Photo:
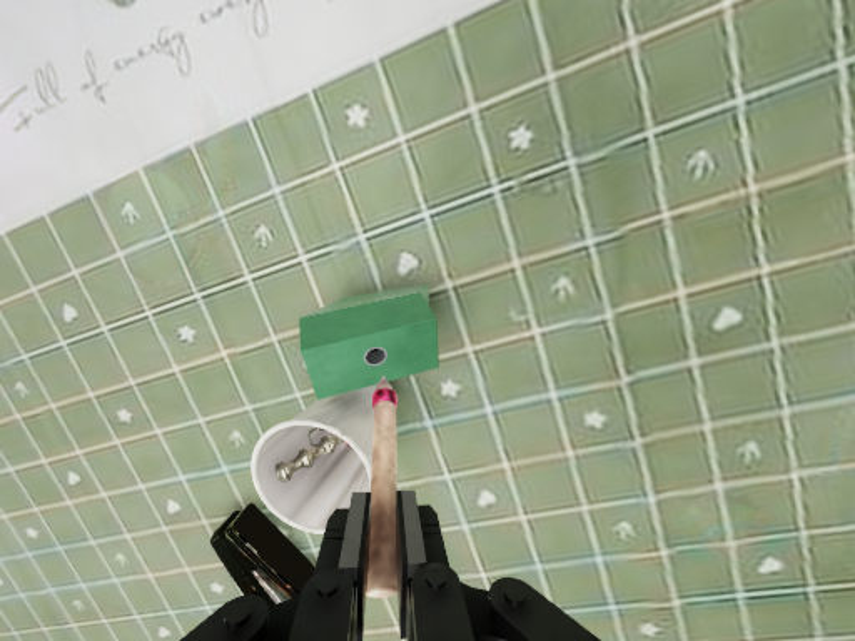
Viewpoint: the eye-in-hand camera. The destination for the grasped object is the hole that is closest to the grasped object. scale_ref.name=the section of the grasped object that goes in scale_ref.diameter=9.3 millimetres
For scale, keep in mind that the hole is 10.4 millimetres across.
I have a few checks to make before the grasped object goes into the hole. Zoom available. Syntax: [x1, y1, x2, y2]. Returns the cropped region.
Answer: [310, 300, 480, 470]
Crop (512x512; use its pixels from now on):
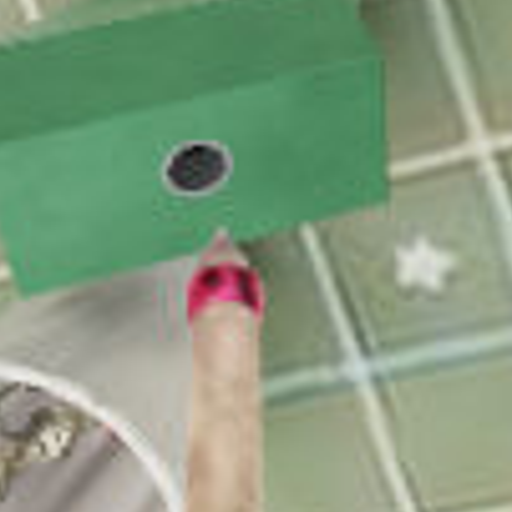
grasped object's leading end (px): (221, 228)
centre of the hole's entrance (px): (197, 168)
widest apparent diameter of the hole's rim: 60 px
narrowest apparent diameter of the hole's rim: 44 px
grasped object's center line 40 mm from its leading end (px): (220, 443)
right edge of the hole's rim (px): (225, 159)
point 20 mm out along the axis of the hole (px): (221, 243)
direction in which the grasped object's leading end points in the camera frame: [-0.09, -0.66, 0.74]
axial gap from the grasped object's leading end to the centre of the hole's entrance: 11 mm
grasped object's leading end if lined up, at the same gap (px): (210, 209)
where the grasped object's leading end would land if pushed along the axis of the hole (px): (208, 187)
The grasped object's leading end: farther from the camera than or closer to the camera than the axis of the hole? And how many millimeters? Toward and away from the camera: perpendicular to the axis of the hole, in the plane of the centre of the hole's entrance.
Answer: farther, 5 mm
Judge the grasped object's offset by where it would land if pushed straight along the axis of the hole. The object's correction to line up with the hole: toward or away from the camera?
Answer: Toward
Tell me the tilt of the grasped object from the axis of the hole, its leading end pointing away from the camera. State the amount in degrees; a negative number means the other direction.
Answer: -6
